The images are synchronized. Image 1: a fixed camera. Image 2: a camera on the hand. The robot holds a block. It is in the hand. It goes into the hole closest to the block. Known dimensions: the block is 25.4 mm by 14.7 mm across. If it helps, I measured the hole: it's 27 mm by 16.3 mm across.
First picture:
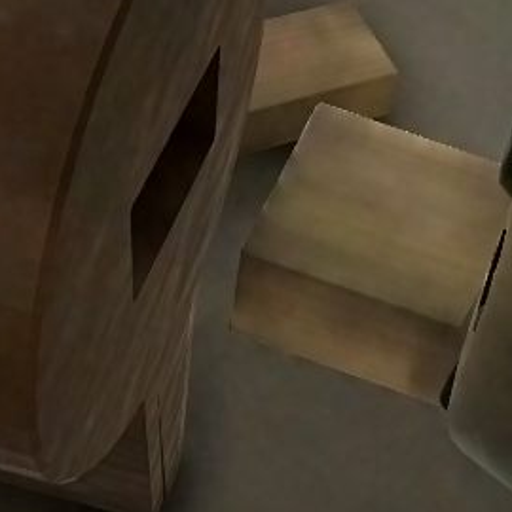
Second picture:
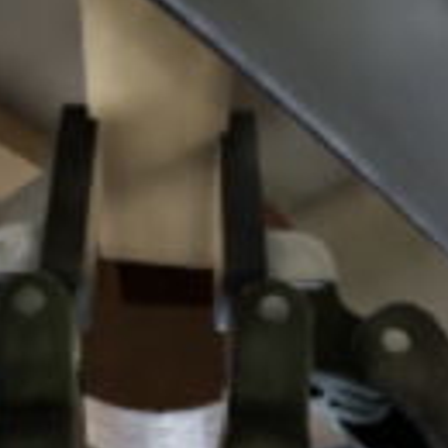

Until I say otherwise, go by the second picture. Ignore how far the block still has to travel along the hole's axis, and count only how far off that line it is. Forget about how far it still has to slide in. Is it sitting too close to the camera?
No

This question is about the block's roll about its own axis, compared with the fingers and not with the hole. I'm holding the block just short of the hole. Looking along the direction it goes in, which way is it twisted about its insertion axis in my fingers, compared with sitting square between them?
Clockwise

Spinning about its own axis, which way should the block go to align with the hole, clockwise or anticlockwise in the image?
It should go anticlockwise.

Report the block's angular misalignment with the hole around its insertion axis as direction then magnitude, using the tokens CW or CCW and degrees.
CW 2

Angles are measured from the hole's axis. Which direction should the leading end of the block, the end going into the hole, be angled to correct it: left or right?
right
